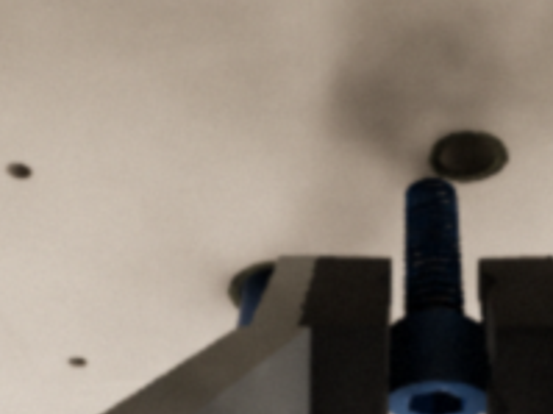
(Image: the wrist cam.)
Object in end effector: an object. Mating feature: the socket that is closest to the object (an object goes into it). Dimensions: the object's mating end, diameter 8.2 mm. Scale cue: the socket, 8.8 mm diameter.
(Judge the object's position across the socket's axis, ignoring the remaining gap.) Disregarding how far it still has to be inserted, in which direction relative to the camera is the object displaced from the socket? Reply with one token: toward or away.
away
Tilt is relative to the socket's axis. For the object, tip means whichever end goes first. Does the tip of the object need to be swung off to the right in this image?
No.
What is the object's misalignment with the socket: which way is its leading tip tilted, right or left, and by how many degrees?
Right, 2 degrees
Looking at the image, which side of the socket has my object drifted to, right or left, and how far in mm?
Left, 6.3 mm
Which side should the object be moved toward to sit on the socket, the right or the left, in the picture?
right
